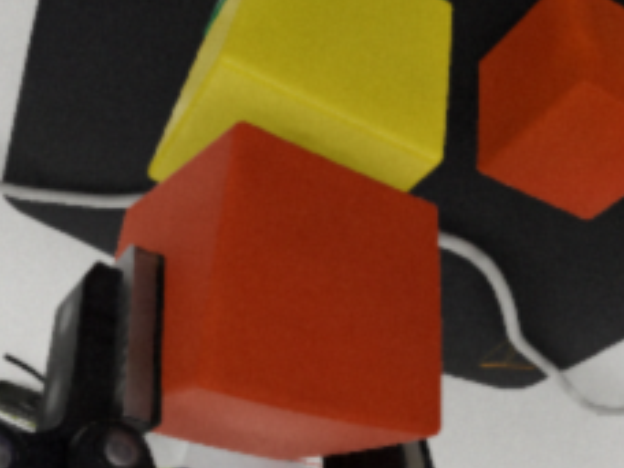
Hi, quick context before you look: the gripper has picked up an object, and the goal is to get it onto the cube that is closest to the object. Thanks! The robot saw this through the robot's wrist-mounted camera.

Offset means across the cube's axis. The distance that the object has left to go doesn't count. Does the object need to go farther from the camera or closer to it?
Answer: Closer to the camera, by 6.7 mm.
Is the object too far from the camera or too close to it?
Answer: Too far from the camera, by 6.7 mm.
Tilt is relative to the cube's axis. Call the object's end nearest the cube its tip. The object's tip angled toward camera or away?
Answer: toward
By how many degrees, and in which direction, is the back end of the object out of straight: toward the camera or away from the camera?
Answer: 4°, away from the camera
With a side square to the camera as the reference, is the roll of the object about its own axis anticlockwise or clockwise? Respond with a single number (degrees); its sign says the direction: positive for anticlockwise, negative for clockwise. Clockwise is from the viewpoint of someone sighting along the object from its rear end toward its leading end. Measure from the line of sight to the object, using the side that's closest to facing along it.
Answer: -32
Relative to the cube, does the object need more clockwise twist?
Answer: No.
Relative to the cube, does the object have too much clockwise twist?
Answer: Yes.
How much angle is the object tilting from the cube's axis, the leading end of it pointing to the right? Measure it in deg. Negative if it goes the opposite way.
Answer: -8
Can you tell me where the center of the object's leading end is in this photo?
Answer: [276, 208]
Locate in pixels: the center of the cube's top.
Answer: [282, 174]
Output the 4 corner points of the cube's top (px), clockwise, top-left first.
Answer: [218, 56], [446, 162], [329, 259], [144, 178]
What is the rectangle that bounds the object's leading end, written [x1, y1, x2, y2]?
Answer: [125, 113, 441, 273]
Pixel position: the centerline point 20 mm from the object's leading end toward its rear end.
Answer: [266, 293]
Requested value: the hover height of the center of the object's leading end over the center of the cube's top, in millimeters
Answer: 4.5
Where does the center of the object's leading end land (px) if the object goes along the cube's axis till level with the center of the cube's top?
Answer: [280, 191]
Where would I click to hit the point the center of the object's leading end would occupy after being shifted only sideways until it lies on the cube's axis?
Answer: [277, 191]
